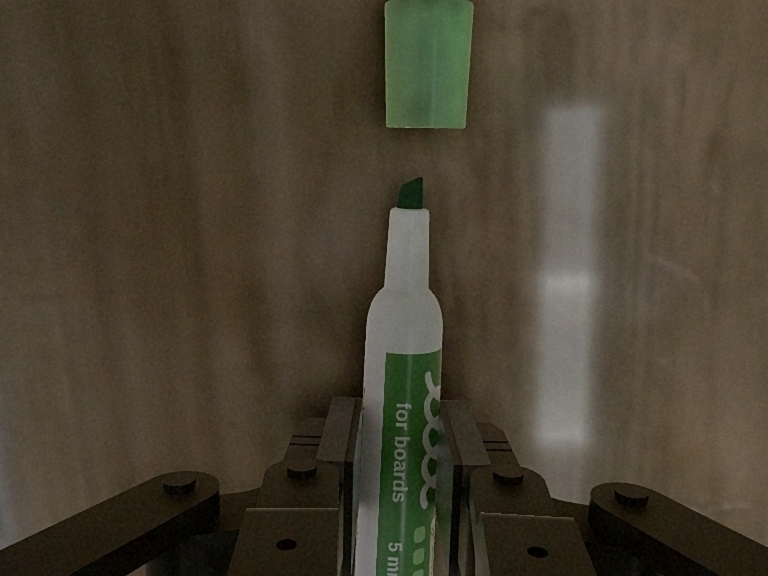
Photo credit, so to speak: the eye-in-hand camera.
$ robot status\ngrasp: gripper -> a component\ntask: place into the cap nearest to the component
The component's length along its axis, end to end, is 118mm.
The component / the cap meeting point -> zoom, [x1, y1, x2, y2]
[310, 80, 590, 360]
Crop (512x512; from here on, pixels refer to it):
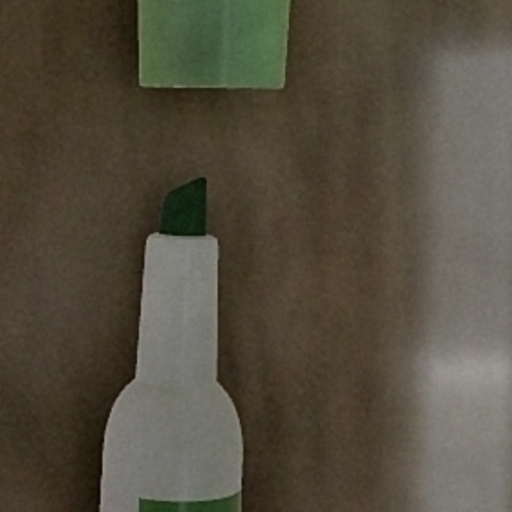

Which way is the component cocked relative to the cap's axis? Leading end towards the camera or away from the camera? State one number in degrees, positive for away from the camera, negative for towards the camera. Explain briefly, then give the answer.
If it were straight, the component would be seen about 94° from end-on
It's seen about 91° from end-on
Its rear end leans 94 - 91 = 3° towards the camera, so its leading end points away from the camera
Answer: 3

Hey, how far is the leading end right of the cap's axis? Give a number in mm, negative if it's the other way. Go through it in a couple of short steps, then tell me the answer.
Leading end at (192, 176), cap at (211, 87)
Gap along the axis ≈ 9.6 mm
Pushed straight in, it lands at (194, 87)
Its miss has a component of 16.6 px left
Scale that way ≈ 9.2 px/mm
Offset = 16.6 / 9.2 = 1.8 mm
Answer: -1.8

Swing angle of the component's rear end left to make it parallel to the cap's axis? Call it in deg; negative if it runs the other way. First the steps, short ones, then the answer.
Leading end at (192, 176)
30 mm back along its center line: (180, 440)
If it were straight, that would be at (185, 438)
The difference has a component of 5.1 px left
At about 8.68 px/mm, that's 5.1 / 8.68 = 0.6 mm
Its rear end leans asin(0.6 / 30) = 1° that way, so its leading end points right
Answer: -1

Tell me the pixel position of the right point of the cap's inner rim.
(256, 88)

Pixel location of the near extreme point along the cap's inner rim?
(211, 87)

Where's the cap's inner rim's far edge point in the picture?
(211, 87)

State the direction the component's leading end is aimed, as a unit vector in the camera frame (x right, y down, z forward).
[0.04, -0.98, -0.18]
